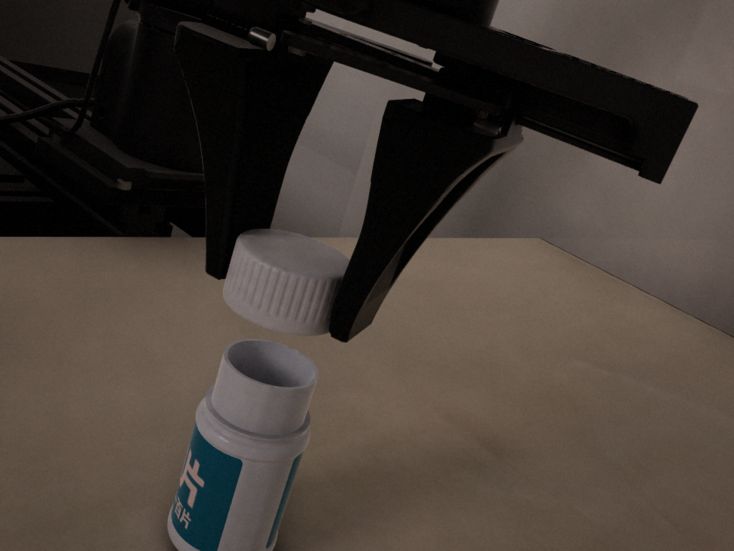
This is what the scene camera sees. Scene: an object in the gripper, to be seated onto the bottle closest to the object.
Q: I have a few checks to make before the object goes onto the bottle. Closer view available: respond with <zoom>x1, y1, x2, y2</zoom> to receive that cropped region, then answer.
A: <zoom>150, 270, 370, 490</zoom>
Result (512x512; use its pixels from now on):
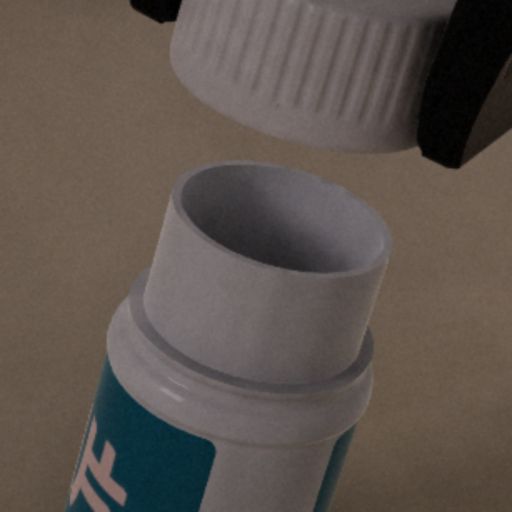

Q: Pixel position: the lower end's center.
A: (306, 86)

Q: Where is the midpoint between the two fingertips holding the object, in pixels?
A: (321, 62)

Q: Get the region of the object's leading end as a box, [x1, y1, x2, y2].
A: [167, 23, 440, 155]

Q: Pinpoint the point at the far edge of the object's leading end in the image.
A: (321, 36)

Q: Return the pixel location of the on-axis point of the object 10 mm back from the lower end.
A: (327, 15)

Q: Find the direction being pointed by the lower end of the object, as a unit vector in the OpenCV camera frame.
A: [-0.30, 0.90, 0.33]

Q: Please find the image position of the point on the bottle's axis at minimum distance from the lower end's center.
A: (327, 69)

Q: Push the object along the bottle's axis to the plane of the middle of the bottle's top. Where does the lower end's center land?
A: (262, 237)

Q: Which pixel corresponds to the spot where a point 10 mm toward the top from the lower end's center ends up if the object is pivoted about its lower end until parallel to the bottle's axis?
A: (327, 15)

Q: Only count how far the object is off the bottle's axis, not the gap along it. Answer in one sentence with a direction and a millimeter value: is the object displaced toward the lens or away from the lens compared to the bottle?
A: It is displaced 7 mm toward the lens.

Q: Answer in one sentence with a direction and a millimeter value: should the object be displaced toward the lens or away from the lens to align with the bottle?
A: It should be displaced 7 mm away from the lens.

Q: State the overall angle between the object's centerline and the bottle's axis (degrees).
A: 0 degrees
